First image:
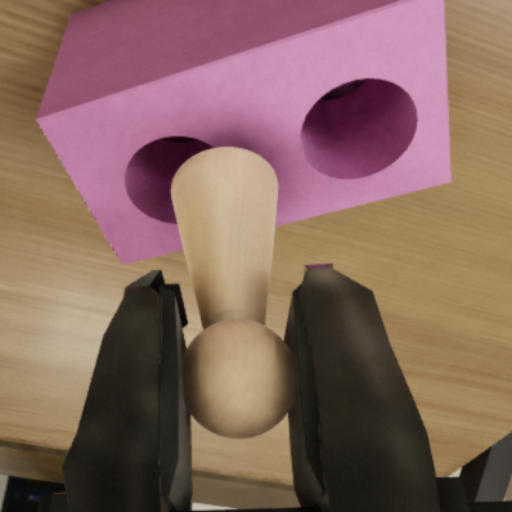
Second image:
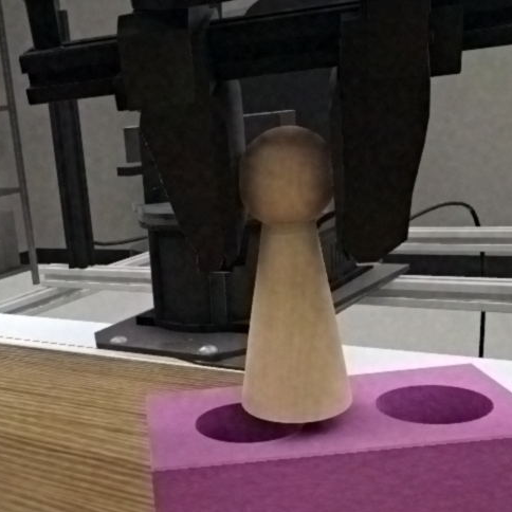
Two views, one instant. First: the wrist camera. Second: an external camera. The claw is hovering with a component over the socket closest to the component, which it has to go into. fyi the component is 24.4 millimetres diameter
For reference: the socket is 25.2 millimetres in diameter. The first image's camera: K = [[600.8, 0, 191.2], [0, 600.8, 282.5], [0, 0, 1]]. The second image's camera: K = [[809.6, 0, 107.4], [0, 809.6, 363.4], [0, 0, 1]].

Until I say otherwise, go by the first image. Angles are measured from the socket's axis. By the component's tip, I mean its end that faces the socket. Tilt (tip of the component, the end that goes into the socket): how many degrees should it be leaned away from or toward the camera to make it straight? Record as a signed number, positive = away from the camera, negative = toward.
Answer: 3°
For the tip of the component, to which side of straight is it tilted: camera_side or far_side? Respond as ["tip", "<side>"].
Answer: ["tip", "camera_side"]
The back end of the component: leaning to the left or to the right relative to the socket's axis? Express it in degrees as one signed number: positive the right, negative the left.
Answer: 0
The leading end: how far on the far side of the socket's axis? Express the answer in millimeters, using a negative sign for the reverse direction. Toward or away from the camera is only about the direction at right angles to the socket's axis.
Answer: -1.0
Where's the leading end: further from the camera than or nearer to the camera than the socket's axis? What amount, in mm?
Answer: nearer, 1.0 mm
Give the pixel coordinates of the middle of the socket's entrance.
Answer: [178, 182]
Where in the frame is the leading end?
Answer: [224, 190]
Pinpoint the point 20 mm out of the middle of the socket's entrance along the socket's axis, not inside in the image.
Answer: [177, 239]
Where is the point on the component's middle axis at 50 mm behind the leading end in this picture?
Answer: [237, 377]
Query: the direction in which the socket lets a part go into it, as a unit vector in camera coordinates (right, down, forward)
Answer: [0.00, -0.72, 0.69]
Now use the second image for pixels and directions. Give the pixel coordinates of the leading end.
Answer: [296, 401]
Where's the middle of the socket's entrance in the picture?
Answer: [249, 421]
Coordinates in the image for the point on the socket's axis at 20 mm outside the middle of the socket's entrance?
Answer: [244, 338]
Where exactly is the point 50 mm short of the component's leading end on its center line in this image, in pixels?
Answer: [286, 177]
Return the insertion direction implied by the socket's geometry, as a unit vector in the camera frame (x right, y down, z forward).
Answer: [0.11, 0.95, 0.29]
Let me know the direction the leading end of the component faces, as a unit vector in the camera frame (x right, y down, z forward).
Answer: [0.12, 0.93, 0.34]
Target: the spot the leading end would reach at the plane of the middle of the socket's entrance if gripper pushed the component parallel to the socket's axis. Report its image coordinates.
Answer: [297, 420]
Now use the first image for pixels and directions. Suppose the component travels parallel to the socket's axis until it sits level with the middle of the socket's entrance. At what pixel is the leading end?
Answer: [223, 178]
